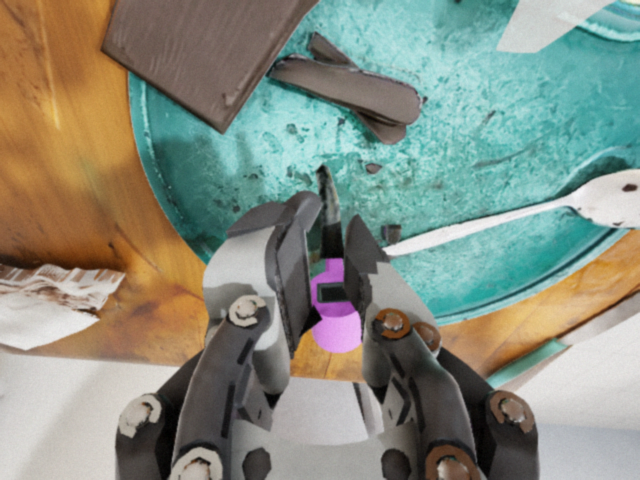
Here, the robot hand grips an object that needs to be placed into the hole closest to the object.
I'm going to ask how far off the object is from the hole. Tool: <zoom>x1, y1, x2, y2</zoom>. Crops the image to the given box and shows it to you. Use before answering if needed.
<zoom>250, 130, 450, 330</zoom>
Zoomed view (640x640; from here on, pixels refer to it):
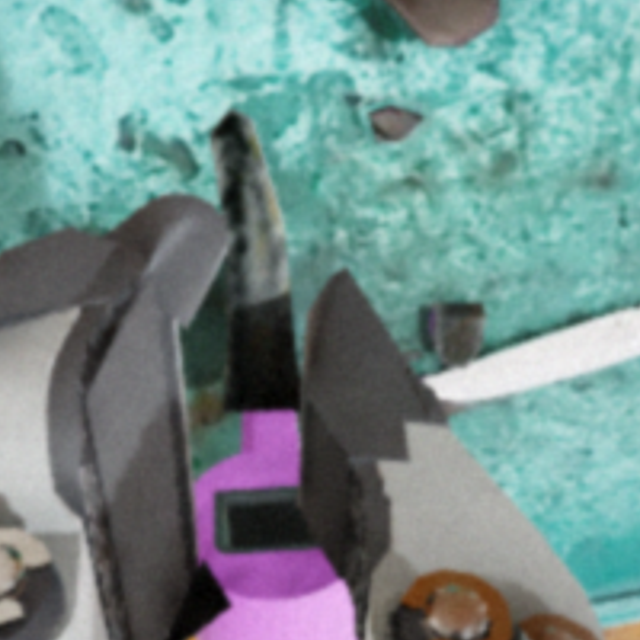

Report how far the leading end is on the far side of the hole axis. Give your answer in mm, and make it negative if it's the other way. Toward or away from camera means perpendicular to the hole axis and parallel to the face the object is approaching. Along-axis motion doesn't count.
-3.5

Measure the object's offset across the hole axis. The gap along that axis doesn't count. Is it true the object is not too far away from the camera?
Yes

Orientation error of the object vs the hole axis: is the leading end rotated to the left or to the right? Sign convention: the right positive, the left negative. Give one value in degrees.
0

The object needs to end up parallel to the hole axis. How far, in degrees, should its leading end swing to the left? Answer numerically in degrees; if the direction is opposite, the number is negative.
0

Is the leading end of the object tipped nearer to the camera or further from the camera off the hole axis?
nearer

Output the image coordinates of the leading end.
(262, 406)

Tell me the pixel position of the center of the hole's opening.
(274, 518)

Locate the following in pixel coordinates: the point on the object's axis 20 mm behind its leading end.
(251, 269)

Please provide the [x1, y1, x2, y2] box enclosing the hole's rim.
[224, 489, 327, 547]

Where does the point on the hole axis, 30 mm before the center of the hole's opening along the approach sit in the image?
(263, 373)

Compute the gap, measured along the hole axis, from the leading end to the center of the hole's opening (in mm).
27.4

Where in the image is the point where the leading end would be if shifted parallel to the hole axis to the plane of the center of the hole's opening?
(273, 537)

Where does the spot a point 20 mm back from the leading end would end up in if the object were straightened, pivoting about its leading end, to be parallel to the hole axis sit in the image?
(252, 286)
